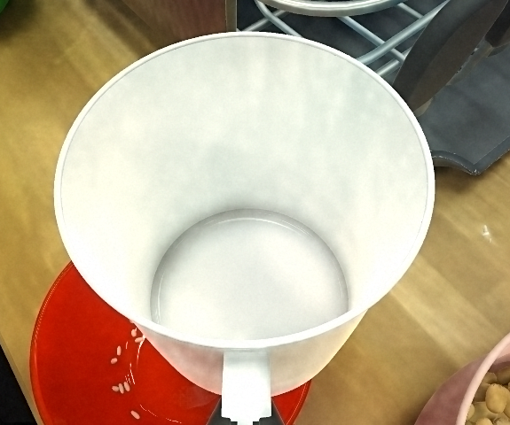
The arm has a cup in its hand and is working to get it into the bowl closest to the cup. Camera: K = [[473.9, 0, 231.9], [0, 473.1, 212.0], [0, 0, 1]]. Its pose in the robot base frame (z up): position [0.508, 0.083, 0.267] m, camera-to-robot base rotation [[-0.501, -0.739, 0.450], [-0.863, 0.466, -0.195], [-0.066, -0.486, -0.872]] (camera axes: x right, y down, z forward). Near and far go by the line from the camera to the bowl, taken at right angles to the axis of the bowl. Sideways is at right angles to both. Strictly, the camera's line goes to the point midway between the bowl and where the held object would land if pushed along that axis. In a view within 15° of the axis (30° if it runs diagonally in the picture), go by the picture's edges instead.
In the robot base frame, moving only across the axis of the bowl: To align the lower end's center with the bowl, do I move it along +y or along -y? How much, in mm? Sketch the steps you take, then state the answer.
Move right ≈ -30.8 mm, along [-0.15, -0.99, 0.00]
Move to the far side ≈ 6.2 mm, along [0.99, -0.15, 0.00]
y: -30.8 × -0.99 + 6.2 × -0.15 = 29.6 mm
=> 29.6 mm +y
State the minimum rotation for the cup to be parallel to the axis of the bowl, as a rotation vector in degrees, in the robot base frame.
[-1, 0, 0]
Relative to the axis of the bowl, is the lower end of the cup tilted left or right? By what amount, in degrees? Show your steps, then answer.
Lower end at (248, 296)
50 mm back along its center line: (244, 229)
If it were straight, that would be at (241, 230)
The difference has a component of 3.6 px right
At about 3.95 px/mm, that's 3.6 / 3.95 = 0.9 mm
Its upper end leans asin(0.9 / 50) = 1° that way, so its lower end points left
=> 1° left
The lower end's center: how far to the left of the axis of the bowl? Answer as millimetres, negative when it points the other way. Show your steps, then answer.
Lower end at (248, 296), bowl at (172, 334)
Gap along the axis ≈ 27.4 mm
Pushed straight in, it lands at (250, 319)
Its miss has a component of 79.2 px right
Scale that way ≈ 2.57 px/mm
Offset = 79.2 / 2.57 = 30.8 mm
=> -30.8
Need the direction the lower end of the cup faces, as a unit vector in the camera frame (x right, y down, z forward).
[0.05, 0.49, 0.87]
